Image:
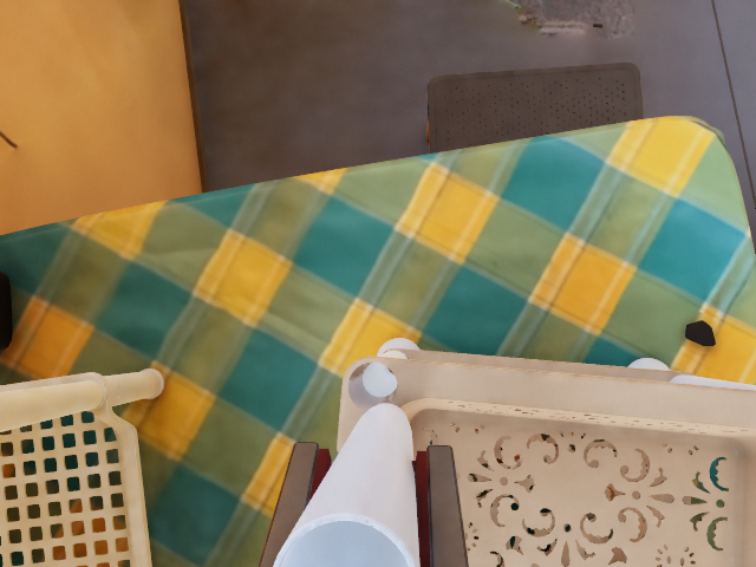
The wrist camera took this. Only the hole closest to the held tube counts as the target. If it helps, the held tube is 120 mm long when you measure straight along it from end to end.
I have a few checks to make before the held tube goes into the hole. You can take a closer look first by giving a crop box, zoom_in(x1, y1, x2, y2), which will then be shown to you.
zoom_in(340, 320, 520, 500)
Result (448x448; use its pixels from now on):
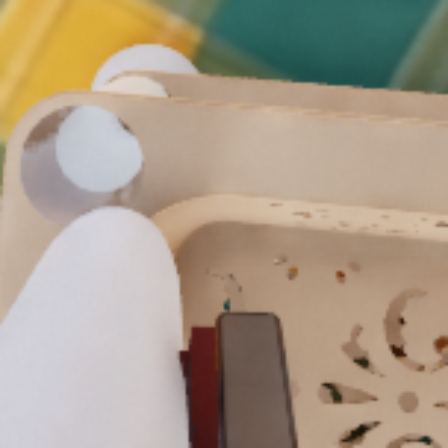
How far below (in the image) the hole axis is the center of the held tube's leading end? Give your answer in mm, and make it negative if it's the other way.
+12.2
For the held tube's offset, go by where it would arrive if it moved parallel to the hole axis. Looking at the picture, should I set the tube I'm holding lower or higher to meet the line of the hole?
higher
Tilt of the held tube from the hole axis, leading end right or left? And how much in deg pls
left, 1°
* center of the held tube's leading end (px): [113, 266]
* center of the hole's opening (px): [81, 167]
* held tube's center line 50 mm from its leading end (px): [92, 351]
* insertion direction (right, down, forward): [0.08, 0.08, 0.99]
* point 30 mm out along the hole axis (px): [58, 192]
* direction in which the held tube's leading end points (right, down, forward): [0.05, 0.08, 1.00]
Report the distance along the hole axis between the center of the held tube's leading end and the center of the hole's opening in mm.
Hard to tell when looking along the axis: probably 0 to 19 mm. A side view would help.
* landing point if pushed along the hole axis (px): [114, 262]
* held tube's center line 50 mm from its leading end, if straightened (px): [79, 350]
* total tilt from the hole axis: 1°
